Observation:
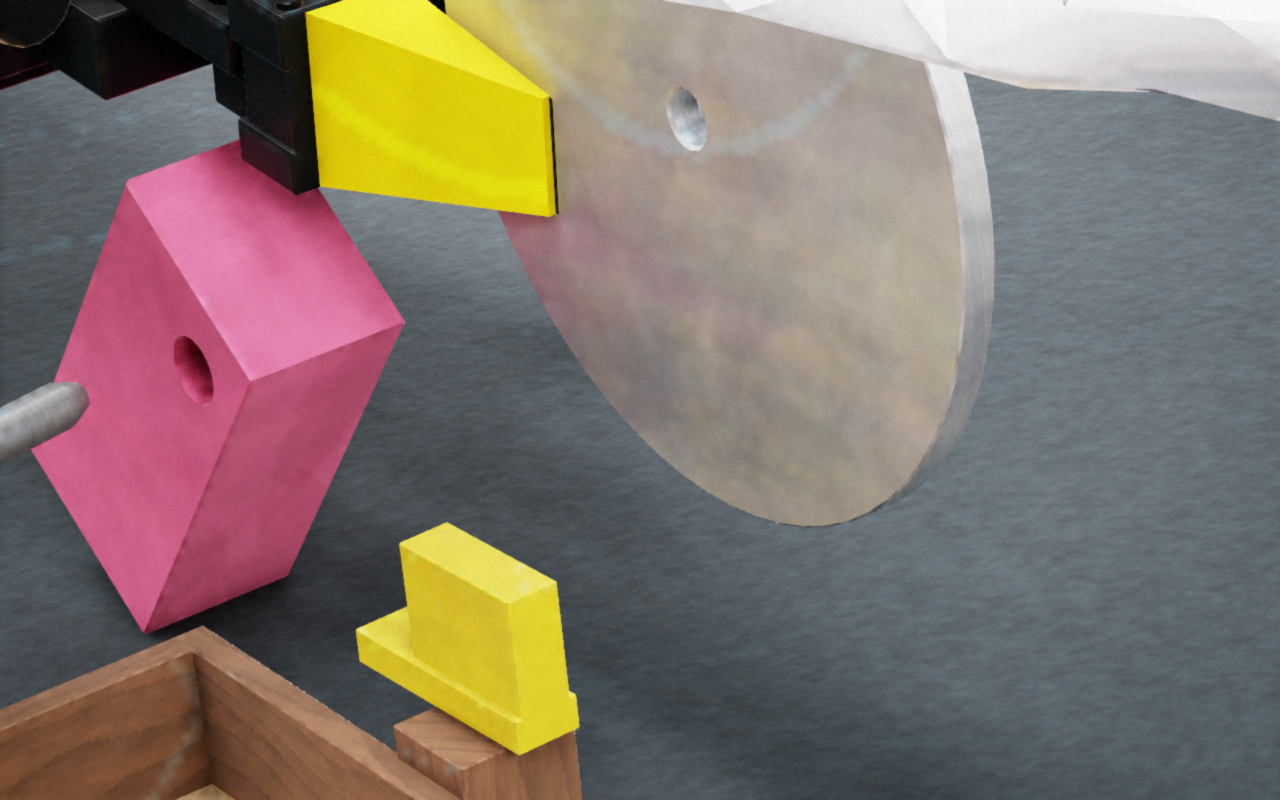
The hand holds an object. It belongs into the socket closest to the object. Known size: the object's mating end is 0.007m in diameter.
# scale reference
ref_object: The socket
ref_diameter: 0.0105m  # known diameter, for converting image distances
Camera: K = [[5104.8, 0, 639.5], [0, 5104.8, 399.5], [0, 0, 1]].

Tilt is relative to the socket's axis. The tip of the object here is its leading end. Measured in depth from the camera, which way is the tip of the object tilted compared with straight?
Away from the camera

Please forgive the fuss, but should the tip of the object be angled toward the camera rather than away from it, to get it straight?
Yes

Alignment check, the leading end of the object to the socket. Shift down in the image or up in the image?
down

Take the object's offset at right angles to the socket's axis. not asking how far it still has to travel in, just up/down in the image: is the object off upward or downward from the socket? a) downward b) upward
b

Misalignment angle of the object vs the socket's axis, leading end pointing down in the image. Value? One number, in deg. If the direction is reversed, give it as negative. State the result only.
-5

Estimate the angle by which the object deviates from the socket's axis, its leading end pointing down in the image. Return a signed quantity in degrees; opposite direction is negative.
-5
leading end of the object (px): (80, 395)
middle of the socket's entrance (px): (193, 371)
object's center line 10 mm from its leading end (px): (27, 422)
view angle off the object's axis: 54°
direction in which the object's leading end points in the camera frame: [0.66, -0.37, 0.66]
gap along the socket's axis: 18 mm
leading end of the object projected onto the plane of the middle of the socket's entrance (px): (189, 353)
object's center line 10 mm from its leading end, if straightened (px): (18, 419)
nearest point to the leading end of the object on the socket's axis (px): (84, 413)
